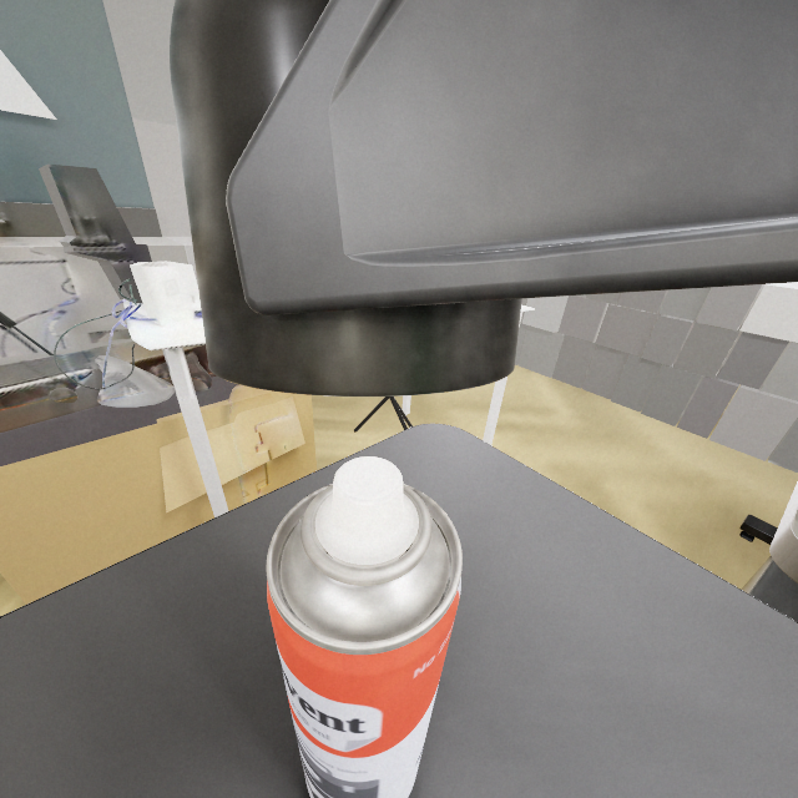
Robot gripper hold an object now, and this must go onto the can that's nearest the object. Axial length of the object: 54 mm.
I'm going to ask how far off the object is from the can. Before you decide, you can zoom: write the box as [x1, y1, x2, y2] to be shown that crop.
[150, 130, 550, 530]
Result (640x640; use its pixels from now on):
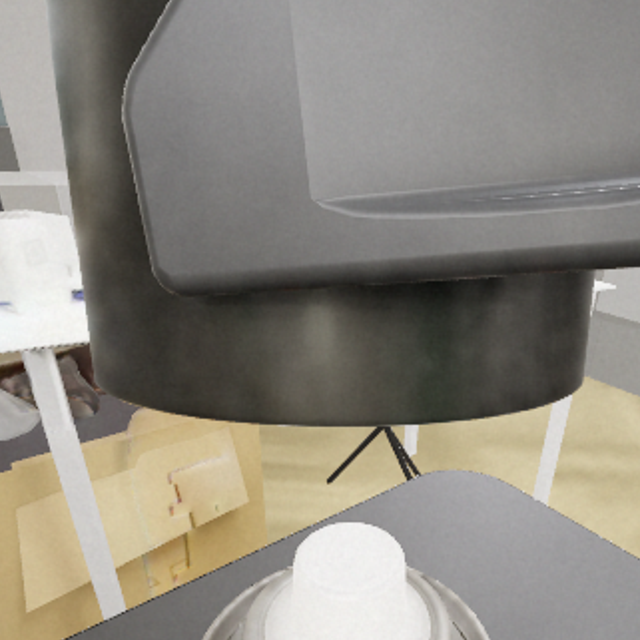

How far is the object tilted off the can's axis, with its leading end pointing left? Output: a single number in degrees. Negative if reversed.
-1

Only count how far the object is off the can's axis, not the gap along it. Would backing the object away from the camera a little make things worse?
No

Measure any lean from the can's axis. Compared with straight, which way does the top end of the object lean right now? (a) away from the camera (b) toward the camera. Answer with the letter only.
a

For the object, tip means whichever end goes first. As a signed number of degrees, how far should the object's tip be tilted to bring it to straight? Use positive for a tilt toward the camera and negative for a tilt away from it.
-12°

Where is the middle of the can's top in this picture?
(350, 554)

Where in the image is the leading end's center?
(348, 363)

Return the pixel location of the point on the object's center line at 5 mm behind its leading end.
(348, 320)

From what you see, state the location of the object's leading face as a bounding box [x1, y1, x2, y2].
[95, 335, 582, 429]

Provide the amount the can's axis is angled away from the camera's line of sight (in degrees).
48 degrees

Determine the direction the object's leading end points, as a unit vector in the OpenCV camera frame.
[-0.02, 0.96, 0.29]

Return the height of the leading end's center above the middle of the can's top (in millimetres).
30 mm
